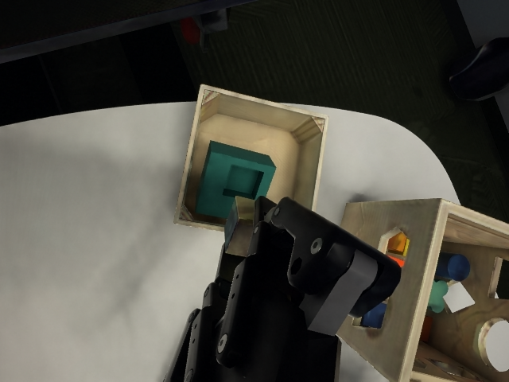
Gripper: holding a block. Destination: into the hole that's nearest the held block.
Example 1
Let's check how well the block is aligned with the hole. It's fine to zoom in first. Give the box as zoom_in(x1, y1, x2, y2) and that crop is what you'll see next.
zoom_in(170, 120, 320, 270)
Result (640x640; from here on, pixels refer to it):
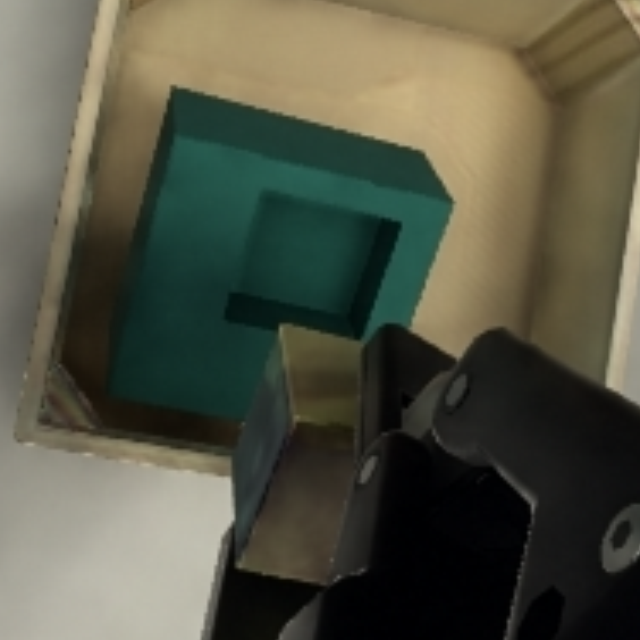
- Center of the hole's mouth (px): [312, 271]
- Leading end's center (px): [336, 412]
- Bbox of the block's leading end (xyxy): [228, 320, 446, 496]
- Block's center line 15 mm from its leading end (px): [346, 465]
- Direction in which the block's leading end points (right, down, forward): [-0.13, -0.48, 0.87]
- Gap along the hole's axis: 66.9 mm
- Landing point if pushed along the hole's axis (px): [293, 252]
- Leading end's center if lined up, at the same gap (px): [360, 434]

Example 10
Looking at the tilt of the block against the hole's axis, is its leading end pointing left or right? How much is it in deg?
Right, 2.3°

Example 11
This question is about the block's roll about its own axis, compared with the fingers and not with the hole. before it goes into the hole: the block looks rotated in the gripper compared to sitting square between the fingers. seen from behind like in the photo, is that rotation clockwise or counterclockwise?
counterclockwise

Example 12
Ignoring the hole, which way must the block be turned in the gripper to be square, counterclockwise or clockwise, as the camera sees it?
It must be turned clockwise in the gripper.

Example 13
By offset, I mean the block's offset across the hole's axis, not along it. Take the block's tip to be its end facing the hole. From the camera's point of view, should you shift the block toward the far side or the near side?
The far side

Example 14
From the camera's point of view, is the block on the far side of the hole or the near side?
The near side
